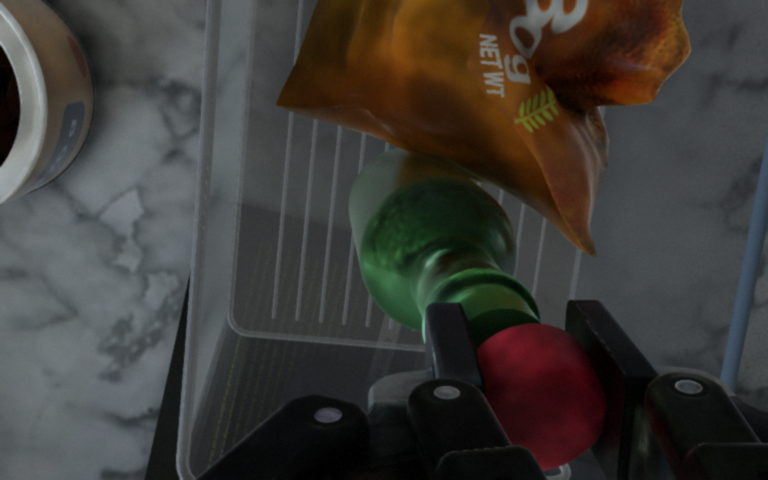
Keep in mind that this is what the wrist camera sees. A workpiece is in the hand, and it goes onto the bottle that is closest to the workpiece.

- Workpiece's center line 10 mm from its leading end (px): (537, 408)
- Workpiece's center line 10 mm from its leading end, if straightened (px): (539, 397)
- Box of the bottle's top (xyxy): [448, 308, 554, 410]
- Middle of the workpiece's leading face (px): (525, 376)
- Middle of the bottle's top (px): (501, 360)
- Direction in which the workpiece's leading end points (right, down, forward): [-0.06, -0.44, 0.89]
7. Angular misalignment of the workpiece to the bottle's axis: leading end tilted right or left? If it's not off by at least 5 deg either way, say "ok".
ok
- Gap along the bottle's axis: 5 mm
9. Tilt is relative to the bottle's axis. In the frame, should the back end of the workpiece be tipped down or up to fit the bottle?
up
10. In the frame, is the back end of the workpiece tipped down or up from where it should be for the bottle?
down
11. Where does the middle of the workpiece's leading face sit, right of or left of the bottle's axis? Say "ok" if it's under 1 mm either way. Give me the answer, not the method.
Right
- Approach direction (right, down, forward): [-0.08, -0.21, 0.97]
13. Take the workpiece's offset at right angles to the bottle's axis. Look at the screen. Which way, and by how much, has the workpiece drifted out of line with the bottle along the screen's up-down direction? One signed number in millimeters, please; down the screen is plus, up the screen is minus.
+2 mm
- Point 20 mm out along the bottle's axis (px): (527, 401)
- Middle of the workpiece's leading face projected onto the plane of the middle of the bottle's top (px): (520, 367)
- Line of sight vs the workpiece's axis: 38 deg
